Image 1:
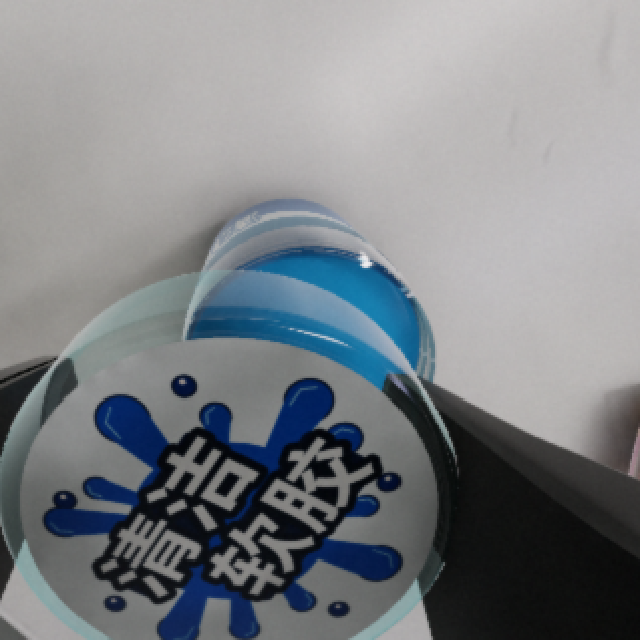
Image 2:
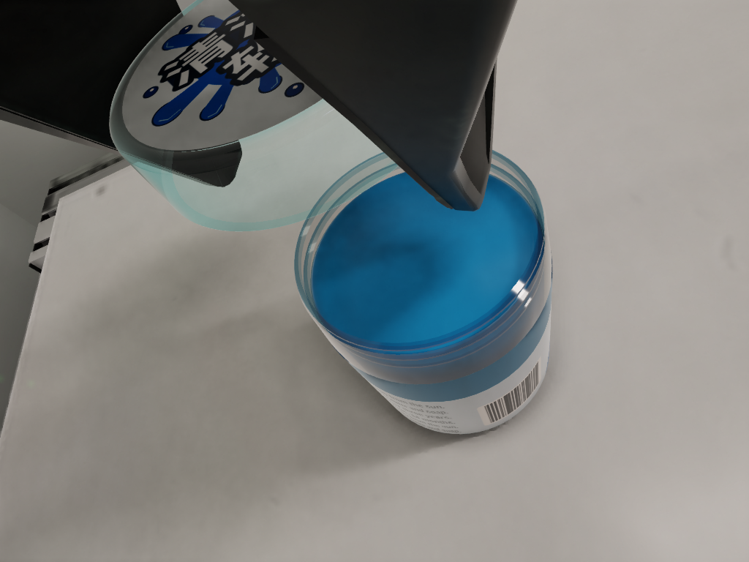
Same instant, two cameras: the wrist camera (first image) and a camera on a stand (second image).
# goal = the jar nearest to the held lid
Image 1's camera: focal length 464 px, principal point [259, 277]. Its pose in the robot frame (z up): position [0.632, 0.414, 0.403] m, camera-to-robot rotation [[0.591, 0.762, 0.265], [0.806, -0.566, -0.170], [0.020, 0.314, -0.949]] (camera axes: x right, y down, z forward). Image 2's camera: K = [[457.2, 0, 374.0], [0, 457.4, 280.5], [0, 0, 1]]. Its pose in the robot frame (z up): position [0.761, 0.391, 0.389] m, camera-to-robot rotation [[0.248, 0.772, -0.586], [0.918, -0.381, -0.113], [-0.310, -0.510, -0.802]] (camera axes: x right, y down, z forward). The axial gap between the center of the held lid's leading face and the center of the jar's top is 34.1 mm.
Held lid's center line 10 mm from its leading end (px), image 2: [275, 61]
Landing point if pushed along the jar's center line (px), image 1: [239, 356]

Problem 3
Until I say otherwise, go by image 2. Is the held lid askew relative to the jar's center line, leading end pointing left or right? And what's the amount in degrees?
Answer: Right, 0.4°
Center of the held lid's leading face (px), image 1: [234, 450]
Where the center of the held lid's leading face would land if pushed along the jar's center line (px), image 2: [355, 209]

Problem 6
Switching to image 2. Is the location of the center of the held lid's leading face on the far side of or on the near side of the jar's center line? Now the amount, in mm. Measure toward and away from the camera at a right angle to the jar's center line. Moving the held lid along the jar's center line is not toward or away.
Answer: Far side, 14.7 mm

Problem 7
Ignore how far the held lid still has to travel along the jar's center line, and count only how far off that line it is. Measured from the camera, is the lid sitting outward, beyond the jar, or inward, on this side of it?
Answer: Outward
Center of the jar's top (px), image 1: [308, 373]
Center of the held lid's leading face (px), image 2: [299, 104]
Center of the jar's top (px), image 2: [408, 230]
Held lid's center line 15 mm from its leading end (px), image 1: [230, 521]
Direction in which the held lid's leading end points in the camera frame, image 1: [-0.01, -0.31, 0.95]
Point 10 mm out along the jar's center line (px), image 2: [398, 204]

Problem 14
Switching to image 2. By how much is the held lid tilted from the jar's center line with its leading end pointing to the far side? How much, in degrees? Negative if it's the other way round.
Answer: -0.6

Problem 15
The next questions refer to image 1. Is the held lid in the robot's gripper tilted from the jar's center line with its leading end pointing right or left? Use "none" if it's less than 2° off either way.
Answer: none

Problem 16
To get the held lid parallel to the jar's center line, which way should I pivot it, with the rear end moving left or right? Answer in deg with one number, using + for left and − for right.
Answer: -0.7

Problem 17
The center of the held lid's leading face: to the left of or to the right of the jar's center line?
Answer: Left
